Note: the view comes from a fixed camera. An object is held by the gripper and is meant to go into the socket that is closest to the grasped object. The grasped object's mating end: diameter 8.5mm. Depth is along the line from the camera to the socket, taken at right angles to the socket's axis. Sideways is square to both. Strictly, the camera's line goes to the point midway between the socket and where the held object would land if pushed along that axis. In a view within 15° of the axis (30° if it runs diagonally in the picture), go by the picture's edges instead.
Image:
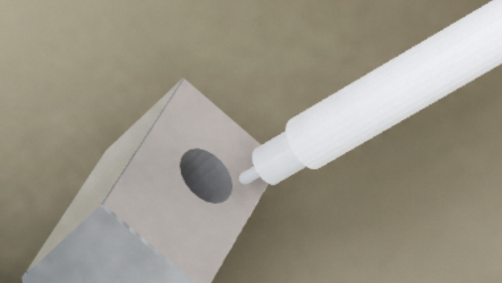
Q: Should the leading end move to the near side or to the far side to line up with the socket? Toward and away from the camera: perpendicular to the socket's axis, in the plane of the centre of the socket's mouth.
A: near side
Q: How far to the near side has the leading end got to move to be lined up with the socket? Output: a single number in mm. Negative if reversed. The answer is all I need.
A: +5
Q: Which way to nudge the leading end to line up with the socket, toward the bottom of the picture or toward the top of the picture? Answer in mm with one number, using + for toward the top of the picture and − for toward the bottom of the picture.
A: +6
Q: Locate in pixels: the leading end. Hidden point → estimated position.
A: (240, 180)
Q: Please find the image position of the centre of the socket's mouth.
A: (206, 175)
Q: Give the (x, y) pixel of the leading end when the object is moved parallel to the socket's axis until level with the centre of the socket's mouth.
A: (235, 185)
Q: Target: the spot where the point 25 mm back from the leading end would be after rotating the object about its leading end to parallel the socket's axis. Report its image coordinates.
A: (308, 120)
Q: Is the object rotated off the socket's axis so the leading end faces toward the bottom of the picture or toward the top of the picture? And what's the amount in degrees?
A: 10° up
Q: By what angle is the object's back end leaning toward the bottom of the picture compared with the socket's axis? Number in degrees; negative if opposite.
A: +10
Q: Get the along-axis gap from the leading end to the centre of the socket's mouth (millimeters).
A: 2
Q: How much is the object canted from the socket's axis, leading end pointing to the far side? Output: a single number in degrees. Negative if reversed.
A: -10
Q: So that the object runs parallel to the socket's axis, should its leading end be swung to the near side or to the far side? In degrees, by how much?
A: 10° to the far side
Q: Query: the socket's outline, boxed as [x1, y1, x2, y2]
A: [179, 148, 232, 203]
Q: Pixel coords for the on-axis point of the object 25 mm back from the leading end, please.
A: (330, 129)
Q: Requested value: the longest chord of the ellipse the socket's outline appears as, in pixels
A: 63
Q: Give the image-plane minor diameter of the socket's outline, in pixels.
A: 42
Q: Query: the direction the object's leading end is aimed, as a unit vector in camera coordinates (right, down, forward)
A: [-0.74, 0.45, 0.51]
